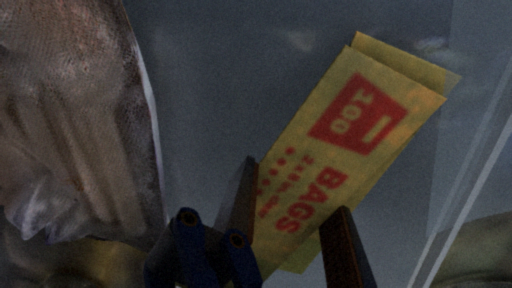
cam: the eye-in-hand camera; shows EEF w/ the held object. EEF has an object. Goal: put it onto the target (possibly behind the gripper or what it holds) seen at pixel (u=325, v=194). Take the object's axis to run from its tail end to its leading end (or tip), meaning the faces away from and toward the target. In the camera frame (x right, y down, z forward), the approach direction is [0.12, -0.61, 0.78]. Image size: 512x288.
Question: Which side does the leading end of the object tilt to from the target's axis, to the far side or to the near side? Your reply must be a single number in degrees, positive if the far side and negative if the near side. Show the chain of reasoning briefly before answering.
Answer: If it were straight, the object would be seen about 49° from end-on
It's seen about 43° from end-on
Its tail end leans 49 - 43 = 6° to the near side, so its leading end points to the far side
Final answer: 6
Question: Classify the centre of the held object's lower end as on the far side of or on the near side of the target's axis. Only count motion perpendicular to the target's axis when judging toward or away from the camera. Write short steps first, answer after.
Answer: Leading end at [279, 209], target at [325, 194]
Gap along the axis ≈ 20.7 mm
Pushed straight on, it lands at [281, 184]
Its miss has a component of 8.9 px to the near side
Scale that way ≈ 1.13 px/mm
Offset = 8.9 / 1.13 = 7.9 mm
Final answer: Near side
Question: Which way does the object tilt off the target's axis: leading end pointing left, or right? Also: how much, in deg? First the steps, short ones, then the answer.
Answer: Leading end at [279, 209]
10 mm back along its center line: [279, 222]
If it were straight, that would be at [278, 223]
The difference has a component of 1.4 px right
At about 1.83 px/mm, that's 1.4 / 1.83 = 0.8 mm
Its tail end leans asin(0.8 / 10) = 5° that way, so its leading end points left
Final answer: Left, 5°
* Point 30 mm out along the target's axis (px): [328, 233]
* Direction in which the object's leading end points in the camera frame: [0.05, -0.52, 0.85]
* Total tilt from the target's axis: 8°
